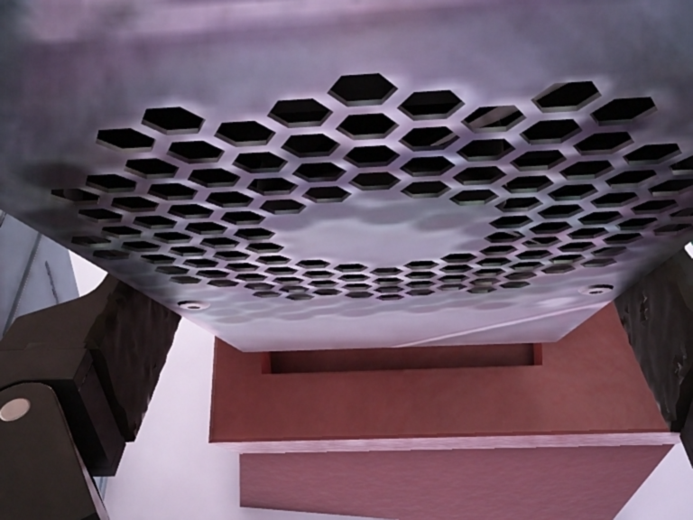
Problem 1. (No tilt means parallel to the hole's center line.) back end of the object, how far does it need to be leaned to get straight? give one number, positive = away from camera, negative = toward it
+5°

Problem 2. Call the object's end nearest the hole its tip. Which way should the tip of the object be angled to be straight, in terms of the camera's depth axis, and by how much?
Toward the camera, 5°

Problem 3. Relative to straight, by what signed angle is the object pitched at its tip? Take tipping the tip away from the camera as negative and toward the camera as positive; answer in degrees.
-5°
